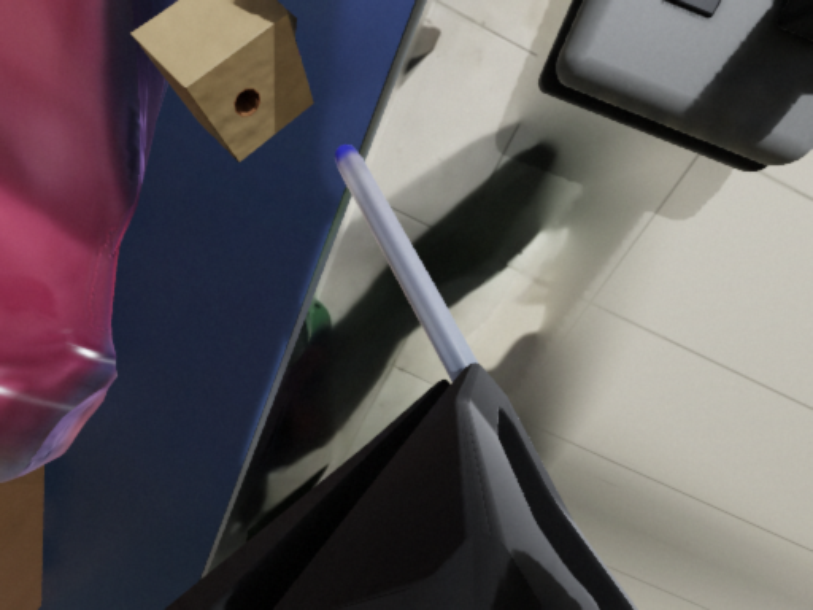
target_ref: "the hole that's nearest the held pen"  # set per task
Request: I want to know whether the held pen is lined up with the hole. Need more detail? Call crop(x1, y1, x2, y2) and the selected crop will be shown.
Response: crop(230, 0, 530, 300)
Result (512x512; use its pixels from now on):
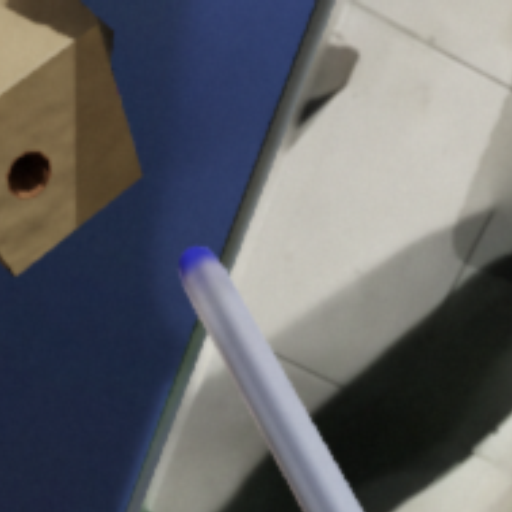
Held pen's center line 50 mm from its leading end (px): (309, 469)
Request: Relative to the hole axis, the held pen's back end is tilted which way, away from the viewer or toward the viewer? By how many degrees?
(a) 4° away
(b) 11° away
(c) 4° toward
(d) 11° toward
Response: d
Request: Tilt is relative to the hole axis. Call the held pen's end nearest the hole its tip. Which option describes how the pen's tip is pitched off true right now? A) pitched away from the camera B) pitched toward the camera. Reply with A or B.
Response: A
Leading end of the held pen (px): (192, 256)
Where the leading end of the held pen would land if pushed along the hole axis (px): (73, 142)
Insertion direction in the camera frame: [-0.70, -0.70, 0.11]
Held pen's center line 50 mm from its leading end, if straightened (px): (374, 431)
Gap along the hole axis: 35.3 mm
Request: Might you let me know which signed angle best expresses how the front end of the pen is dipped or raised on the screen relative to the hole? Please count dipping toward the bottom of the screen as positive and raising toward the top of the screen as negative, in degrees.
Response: -15°
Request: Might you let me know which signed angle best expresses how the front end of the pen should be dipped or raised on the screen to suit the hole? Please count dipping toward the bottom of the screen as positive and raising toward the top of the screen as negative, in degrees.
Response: +15°
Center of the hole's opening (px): (29, 175)
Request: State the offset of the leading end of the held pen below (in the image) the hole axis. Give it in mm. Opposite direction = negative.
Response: -10.8
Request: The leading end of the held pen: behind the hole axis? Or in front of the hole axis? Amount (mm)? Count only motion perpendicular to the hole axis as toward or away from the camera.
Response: Behind, 3.6 mm
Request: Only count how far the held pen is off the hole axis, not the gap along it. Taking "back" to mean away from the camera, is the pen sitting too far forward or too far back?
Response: too far back
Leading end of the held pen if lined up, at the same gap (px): (149, 292)
